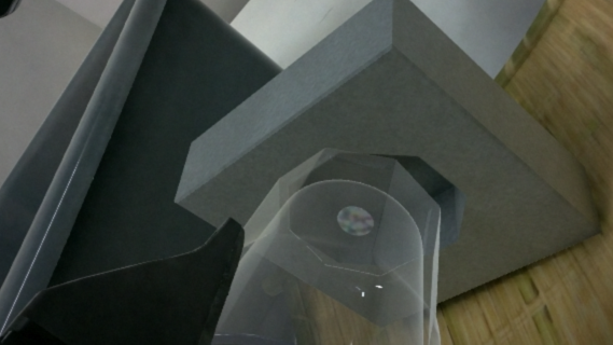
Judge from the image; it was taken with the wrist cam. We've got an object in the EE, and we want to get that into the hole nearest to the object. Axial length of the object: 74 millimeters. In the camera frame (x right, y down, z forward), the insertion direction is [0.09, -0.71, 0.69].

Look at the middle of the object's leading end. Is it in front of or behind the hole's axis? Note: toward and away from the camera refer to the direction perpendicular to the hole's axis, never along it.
in front

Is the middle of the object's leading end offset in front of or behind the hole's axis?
in front

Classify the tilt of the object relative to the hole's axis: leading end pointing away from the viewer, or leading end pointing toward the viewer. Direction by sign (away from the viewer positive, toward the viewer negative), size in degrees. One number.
11

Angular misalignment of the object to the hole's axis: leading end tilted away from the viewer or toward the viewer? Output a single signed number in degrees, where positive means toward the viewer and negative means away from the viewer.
-11

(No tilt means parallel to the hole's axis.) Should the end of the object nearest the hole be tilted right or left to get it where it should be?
left
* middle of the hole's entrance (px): [374, 214]
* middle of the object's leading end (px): [356, 218]
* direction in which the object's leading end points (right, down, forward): [0.26, -0.56, 0.79]
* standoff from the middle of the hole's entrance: 19.5 mm
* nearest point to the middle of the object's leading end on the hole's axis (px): [373, 263]
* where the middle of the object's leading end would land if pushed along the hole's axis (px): [359, 168]
